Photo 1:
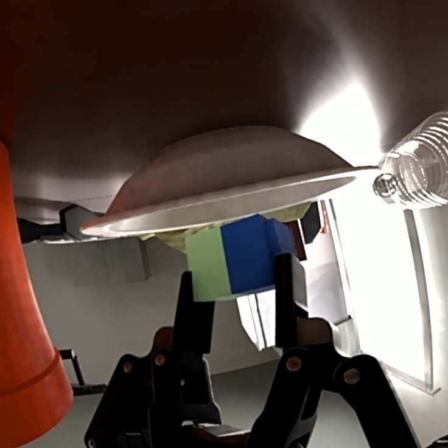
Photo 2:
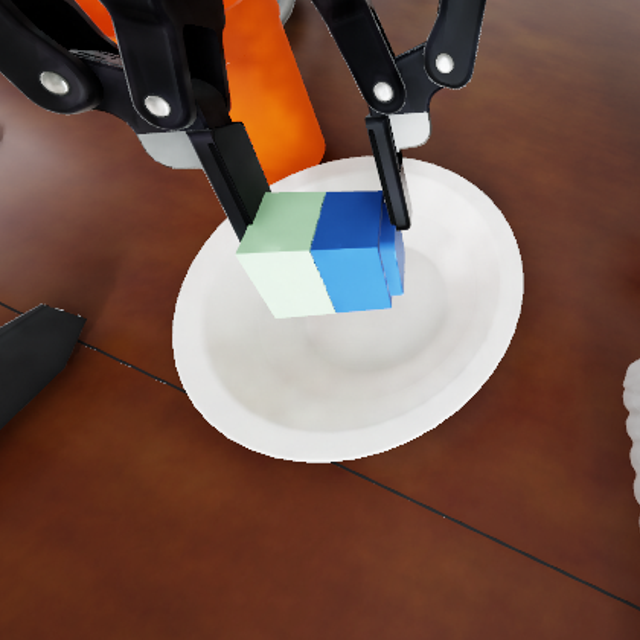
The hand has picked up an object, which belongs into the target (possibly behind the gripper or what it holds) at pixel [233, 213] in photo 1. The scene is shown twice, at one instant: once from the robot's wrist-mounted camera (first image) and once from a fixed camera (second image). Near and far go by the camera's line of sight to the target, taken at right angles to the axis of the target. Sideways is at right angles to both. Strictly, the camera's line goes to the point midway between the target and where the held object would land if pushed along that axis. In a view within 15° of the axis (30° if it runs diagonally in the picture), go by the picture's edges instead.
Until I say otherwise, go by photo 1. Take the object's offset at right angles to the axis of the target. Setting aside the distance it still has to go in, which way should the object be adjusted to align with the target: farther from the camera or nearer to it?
Nearer
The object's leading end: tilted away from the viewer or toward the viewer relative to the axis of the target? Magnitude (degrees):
Away, 17°
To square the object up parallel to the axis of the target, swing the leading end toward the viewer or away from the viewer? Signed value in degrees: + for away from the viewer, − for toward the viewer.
-17
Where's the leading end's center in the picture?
(235, 232)
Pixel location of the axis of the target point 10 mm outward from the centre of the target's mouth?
(237, 234)
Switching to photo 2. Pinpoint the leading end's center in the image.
(341, 281)
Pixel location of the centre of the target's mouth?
(359, 277)
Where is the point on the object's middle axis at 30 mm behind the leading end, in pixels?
(319, 221)
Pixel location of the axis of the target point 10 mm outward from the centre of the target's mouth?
(350, 266)
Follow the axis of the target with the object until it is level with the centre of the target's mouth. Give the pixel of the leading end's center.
(349, 291)
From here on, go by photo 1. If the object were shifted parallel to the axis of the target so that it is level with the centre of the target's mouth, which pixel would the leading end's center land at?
(231, 214)
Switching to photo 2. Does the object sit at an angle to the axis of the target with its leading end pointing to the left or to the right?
Left
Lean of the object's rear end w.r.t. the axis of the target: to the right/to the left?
Right
